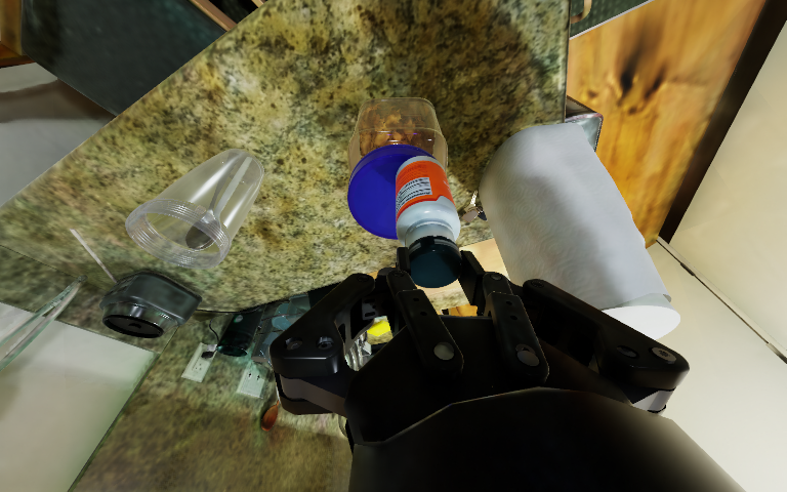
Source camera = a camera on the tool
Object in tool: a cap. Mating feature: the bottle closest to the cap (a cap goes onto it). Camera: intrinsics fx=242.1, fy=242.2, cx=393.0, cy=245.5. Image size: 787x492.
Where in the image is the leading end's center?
(432, 256)

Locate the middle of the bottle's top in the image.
(431, 253)

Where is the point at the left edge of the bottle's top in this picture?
(406, 257)

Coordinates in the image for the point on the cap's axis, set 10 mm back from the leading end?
(433, 267)

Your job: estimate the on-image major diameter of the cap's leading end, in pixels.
55

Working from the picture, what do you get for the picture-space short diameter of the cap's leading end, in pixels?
39

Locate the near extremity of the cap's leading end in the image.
(429, 236)

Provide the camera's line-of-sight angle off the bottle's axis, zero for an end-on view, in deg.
48

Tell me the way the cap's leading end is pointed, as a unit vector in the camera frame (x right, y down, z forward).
[0.01, -0.66, 0.75]

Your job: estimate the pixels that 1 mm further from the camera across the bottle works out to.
0.9

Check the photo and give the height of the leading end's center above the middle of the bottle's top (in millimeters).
2.7

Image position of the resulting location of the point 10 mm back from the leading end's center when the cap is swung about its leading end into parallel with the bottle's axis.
(434, 267)

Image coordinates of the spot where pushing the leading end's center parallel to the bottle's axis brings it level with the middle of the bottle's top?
(431, 254)

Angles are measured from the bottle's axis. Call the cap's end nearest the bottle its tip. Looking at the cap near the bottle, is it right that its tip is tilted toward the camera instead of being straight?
No

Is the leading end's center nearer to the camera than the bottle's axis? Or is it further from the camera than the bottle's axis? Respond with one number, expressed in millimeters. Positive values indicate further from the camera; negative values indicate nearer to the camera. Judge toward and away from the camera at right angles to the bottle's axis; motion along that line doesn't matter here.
0.6

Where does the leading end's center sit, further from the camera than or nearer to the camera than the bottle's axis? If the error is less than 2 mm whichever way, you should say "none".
none

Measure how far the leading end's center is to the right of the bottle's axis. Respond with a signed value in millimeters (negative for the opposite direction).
0.2
